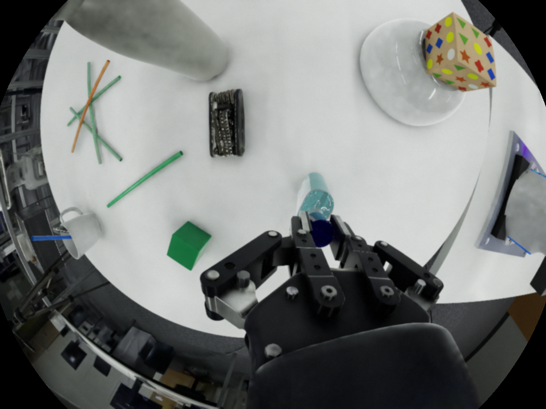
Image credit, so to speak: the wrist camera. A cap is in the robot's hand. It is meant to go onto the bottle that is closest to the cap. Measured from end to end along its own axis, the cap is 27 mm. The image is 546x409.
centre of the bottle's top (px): x=314, y=215
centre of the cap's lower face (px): x=315, y=223
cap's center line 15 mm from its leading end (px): x=318, y=229
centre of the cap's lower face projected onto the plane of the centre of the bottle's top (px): x=314, y=217
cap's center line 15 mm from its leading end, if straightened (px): x=316, y=231
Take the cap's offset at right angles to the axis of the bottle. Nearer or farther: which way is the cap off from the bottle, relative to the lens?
Farther
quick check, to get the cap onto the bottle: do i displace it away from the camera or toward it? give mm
toward the camera, 1.9 mm
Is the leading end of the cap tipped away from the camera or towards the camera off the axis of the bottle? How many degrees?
8° away
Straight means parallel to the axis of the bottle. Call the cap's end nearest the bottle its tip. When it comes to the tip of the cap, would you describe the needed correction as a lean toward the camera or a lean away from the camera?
Toward
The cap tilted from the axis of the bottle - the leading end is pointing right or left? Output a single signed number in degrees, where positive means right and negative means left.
-6
